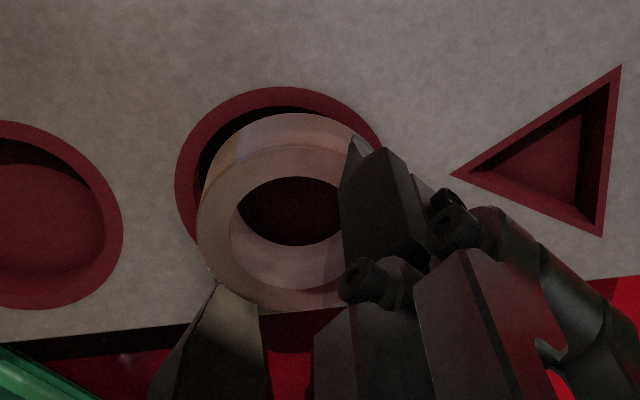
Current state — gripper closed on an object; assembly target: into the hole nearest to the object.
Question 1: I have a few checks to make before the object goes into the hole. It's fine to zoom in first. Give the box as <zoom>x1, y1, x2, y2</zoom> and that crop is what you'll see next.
<zoom>130, 0, 460, 330</zoom>
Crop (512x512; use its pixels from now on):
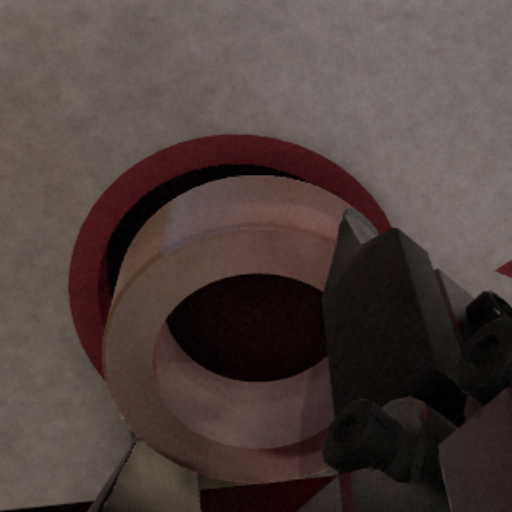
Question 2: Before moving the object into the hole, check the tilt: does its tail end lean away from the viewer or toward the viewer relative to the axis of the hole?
away
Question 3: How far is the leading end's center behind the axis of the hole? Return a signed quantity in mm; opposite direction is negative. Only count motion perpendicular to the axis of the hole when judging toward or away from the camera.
-1.9
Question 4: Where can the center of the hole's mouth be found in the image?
(238,298)
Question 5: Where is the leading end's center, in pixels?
(258,304)
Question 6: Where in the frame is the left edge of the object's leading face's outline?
(117,302)
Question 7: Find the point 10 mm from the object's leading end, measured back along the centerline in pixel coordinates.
(258,339)
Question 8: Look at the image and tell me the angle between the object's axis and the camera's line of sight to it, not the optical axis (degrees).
30.1
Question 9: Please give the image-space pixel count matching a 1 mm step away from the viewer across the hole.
5.8
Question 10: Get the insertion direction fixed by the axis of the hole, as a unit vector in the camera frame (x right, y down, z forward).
[-0.04, -0.44, 0.90]
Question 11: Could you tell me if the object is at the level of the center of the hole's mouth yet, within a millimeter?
no
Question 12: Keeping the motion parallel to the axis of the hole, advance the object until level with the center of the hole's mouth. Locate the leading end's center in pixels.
(258,288)
